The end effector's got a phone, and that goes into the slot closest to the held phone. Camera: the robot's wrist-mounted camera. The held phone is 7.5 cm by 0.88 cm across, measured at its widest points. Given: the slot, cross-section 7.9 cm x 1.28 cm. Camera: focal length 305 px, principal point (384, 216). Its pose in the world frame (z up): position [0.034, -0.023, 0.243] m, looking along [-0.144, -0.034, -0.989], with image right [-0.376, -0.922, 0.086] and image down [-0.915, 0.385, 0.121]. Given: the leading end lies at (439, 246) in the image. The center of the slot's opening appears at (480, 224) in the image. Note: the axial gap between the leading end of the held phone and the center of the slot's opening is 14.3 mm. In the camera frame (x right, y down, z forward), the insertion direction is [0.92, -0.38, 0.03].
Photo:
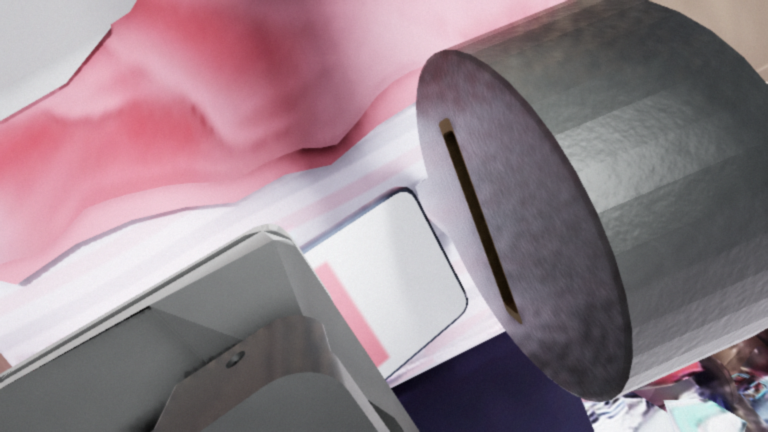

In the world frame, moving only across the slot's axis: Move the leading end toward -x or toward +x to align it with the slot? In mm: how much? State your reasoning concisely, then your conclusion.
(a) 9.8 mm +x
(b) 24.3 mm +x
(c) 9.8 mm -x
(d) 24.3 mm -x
Move toward the bottom of the picture ≈ -1.5 mm, along [-0.96, 0.00, 0.30]
Move away from the viewer ≈ -27.8 mm, along [-0.30, 0.00, -0.96]
x: -1.5 × -0.96 + -27.8 × -0.3 = 9.8 mm
Answer: a

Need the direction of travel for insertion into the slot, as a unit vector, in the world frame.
[0.00, -1.00, 0.00]

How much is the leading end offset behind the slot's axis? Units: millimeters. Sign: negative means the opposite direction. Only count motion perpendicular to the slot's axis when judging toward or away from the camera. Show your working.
Leading end at (439, 246), slot at (480, 224)
Gap along the axis ≈ 14.3 mm
Pushed straight in, it lands at (466, 234)
Its miss has a component of 17.3 px away from the viewer
Scale that way ≈ 0.62 px/mm
Offset = 17.3 / 0.62 = 27.9 mm
Answer: 27.9

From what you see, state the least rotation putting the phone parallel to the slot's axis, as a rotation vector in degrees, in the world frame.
[-15, 0, -9]

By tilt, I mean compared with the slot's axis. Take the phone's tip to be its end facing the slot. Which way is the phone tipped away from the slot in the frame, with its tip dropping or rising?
rising

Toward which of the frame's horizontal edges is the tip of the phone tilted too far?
Toward the top edge

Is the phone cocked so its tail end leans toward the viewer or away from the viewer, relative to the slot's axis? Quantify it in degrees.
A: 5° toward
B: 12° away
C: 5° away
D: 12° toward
D

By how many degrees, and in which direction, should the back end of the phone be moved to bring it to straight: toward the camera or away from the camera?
12°, away from the camera

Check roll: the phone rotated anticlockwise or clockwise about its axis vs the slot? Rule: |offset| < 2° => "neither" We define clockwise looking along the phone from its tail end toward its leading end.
clockwise

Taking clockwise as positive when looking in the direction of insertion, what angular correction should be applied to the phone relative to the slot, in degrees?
-7°

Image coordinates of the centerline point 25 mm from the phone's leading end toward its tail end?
(399, 275)

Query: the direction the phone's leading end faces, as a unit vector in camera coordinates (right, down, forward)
[0.80, -0.54, 0.27]

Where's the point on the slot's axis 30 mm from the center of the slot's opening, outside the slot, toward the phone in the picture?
(412, 253)

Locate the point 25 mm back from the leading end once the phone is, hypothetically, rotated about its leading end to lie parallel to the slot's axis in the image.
(393, 265)
